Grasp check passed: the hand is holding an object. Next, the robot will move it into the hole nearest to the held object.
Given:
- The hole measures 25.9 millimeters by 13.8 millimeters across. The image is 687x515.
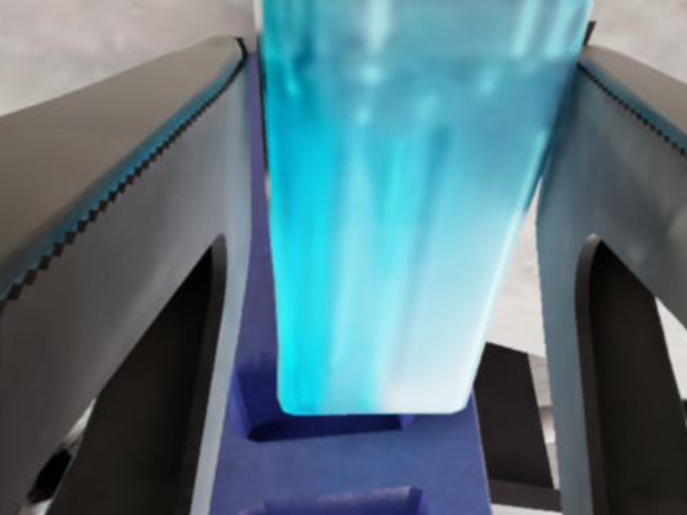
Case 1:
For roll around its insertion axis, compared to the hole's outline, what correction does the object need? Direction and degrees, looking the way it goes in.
Counterclockwise 3.2°

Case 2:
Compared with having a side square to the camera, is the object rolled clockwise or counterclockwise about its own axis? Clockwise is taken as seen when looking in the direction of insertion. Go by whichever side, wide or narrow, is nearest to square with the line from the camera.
Counterclockwise

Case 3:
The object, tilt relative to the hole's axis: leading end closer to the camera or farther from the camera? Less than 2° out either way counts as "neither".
Closer

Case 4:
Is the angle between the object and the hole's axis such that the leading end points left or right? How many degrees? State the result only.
0.4° left

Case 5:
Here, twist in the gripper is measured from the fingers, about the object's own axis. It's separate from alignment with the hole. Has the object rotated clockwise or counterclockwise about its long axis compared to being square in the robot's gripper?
Counterclockwise

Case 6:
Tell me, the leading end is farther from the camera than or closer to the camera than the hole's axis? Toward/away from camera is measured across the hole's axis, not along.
Closer

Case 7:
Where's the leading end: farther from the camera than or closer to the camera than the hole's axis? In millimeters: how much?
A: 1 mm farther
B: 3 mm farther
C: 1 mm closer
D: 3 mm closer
D
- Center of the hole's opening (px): [322, 390]
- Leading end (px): [374, 382]
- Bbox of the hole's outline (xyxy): [229, 341, 415, 441]
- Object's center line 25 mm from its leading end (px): [382, 265]
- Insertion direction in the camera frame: [-0.07, 0.46, 0.89]
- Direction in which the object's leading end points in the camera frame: [-0.08, 0.55, 0.83]
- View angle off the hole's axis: 23.1°
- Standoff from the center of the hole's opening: 10 mm
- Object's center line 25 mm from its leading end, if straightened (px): [381, 287]
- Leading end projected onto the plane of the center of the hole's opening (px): [372, 412]
